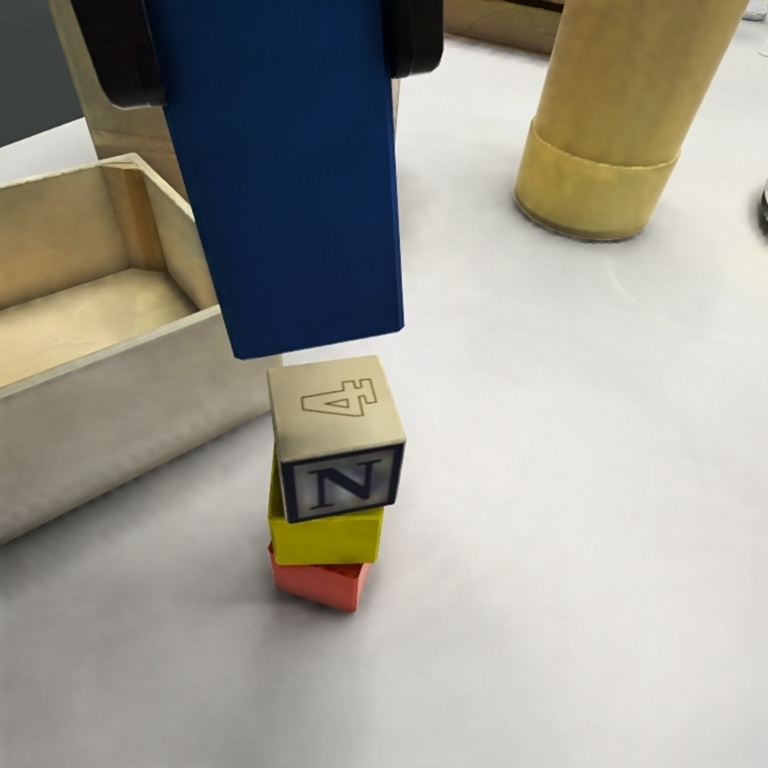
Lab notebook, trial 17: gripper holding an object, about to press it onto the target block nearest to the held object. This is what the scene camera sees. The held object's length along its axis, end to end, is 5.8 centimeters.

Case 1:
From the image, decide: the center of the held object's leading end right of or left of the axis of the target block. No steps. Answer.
Left
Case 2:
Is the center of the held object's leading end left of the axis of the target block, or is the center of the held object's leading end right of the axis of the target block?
Left
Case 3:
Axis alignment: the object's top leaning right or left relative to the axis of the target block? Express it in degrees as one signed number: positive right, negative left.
-7
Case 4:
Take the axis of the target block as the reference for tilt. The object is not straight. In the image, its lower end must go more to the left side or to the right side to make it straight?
left
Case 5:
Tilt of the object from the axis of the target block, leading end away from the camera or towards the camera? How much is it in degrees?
Towards, 10°
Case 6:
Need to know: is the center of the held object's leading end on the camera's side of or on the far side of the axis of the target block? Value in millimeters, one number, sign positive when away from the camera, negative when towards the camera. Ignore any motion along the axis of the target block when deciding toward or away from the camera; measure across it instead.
-4.8
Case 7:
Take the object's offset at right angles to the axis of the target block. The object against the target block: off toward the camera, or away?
toward the camera
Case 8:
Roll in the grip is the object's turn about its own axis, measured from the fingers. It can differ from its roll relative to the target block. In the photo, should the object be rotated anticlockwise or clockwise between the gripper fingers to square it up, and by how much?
It should be rotated 3° anticlockwise between the fingers.
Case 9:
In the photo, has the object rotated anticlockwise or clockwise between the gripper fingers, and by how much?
It has rotated 3° clockwise between the fingers.
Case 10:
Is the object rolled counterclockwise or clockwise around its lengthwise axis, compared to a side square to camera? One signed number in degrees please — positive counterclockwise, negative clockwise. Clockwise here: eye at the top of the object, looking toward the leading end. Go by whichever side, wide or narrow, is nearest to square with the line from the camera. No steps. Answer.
2
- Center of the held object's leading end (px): (313, 308)
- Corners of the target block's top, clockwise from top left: (264, 365), (378, 351), (409, 441), (277, 462)
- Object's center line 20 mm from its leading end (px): (295, 203)
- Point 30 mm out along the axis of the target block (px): (333, 303)
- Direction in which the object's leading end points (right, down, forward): [0.07, 0.79, 0.61]
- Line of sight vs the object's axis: 61°
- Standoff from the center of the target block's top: 32.7 mm
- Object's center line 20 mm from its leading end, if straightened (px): (310, 211)
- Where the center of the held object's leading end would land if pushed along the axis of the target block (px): (317, 417)
